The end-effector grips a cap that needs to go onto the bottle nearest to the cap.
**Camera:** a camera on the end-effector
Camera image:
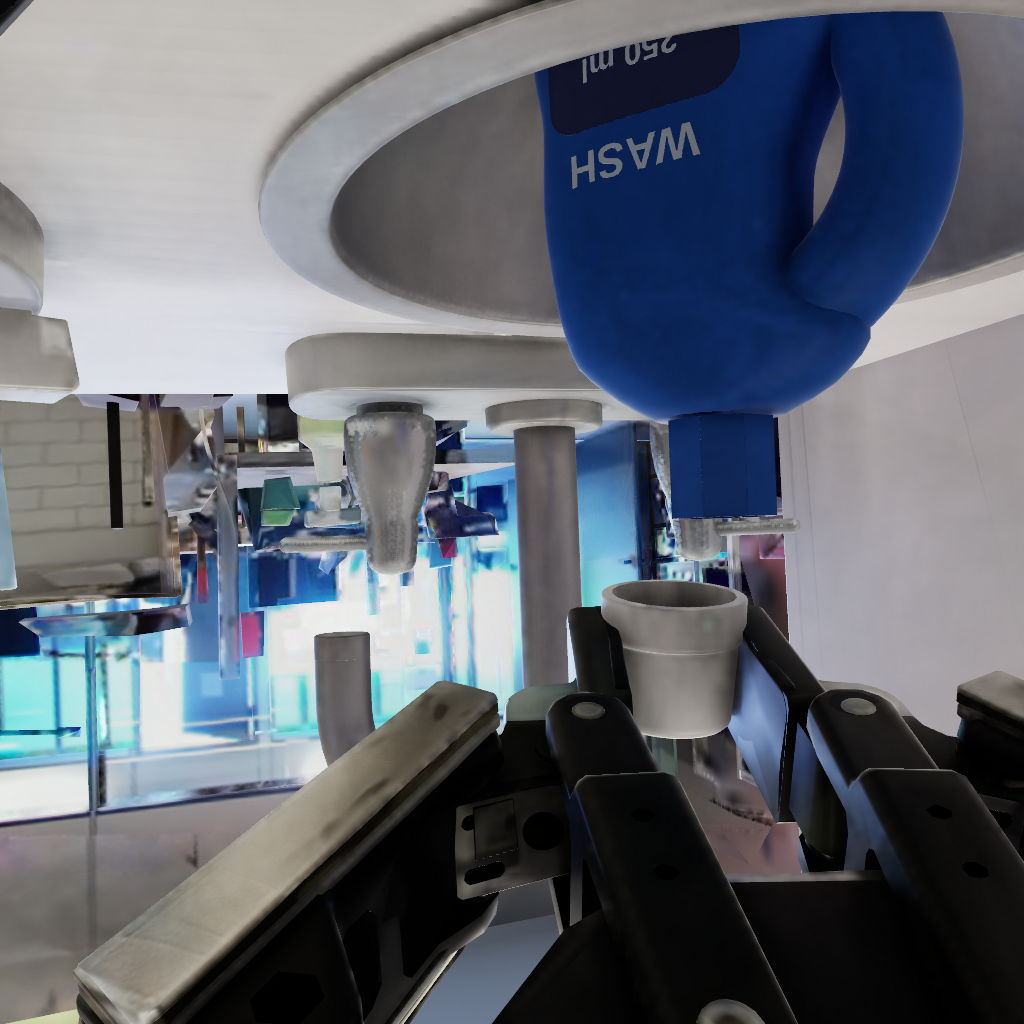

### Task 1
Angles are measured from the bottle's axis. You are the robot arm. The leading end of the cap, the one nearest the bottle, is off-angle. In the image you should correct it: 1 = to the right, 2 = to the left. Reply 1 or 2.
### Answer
2
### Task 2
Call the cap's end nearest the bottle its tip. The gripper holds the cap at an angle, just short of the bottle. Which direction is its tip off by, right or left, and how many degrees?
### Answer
Right, 4 degrees
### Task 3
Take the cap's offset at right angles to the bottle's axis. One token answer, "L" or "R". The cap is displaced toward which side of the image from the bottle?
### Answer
L
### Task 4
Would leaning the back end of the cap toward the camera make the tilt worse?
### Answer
No
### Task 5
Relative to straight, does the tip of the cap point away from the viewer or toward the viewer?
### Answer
toward
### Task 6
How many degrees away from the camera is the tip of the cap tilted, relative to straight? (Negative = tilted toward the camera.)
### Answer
-9°
